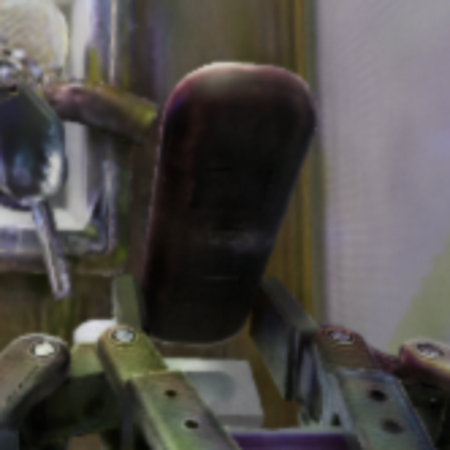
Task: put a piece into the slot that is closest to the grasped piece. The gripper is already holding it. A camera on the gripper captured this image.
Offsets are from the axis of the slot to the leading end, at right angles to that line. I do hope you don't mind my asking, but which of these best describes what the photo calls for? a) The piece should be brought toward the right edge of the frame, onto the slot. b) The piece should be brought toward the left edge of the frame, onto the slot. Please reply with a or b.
a
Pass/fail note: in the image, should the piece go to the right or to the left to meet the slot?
To the right
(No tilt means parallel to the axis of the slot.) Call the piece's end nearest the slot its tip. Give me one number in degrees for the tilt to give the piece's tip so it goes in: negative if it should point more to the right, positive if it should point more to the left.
-2.3°
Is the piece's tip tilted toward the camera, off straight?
No.
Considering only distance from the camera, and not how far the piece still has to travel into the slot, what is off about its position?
It is too close to the camera
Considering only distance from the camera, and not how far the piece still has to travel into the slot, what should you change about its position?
Move it farther from the camera
